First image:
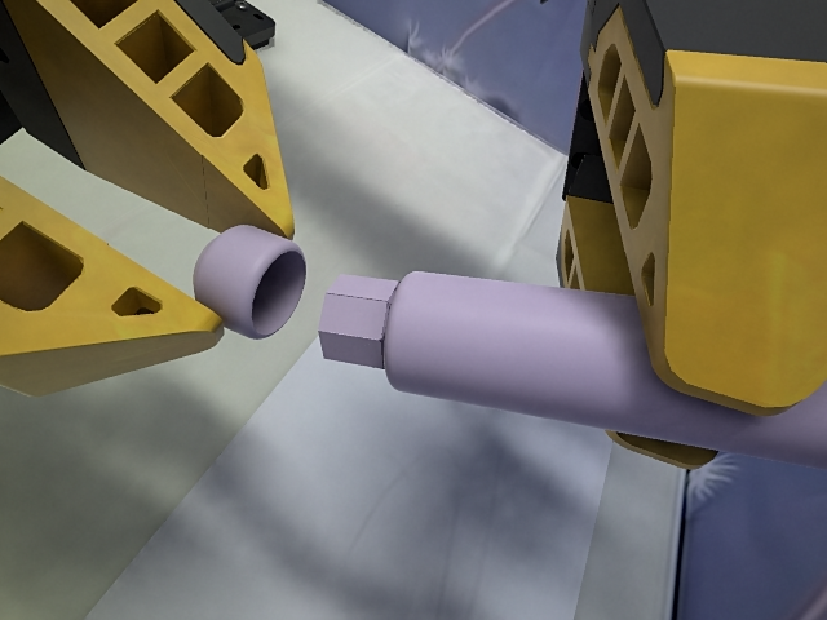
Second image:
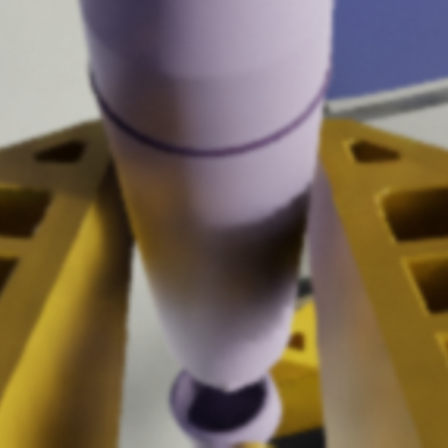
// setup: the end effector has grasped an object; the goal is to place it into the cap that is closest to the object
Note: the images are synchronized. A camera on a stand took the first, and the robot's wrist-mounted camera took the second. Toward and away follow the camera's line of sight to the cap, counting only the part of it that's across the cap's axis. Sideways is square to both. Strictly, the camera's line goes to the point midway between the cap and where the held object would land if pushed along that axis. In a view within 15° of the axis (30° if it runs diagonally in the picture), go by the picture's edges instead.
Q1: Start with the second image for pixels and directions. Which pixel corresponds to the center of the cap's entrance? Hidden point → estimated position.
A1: (220, 393)
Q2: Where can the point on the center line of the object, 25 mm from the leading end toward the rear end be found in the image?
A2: (225, 306)
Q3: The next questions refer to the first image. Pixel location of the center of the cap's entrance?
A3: (280, 293)
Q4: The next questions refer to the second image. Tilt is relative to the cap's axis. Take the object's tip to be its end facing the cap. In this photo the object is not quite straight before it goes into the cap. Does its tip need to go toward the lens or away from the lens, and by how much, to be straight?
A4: Toward the lens, 12.8°
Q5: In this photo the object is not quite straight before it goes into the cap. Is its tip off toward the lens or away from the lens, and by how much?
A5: Away from the lens, 12.8°
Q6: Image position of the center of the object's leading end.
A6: (228, 351)
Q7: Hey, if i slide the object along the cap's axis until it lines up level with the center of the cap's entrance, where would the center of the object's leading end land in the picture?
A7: (241, 383)
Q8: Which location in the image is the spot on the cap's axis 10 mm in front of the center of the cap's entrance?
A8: (210, 373)
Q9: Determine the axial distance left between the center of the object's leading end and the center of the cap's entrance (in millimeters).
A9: 15.5
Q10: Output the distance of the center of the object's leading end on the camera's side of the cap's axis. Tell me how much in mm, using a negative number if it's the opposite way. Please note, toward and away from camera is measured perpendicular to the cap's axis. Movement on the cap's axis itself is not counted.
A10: -0.4
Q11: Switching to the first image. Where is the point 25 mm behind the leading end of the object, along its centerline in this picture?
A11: (471, 338)
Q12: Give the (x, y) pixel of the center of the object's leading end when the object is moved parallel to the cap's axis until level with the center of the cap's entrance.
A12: (269, 289)
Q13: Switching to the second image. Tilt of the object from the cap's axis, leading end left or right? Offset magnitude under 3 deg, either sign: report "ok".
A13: left
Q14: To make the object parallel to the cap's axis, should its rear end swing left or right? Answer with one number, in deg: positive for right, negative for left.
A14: -4.6
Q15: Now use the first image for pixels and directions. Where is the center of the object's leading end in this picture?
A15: (339, 318)
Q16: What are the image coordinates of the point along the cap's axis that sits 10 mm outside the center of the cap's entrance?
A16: (323, 310)
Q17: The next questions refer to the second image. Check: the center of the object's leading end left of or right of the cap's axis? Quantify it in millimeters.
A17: 4.8 mm right
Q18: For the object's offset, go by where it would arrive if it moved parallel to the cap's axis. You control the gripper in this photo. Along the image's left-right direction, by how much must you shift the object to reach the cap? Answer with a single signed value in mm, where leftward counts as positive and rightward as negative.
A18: +4.8 mm
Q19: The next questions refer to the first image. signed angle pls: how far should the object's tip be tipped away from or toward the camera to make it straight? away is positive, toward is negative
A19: -4.3°
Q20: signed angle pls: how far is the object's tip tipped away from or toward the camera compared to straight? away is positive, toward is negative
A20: +4.3°
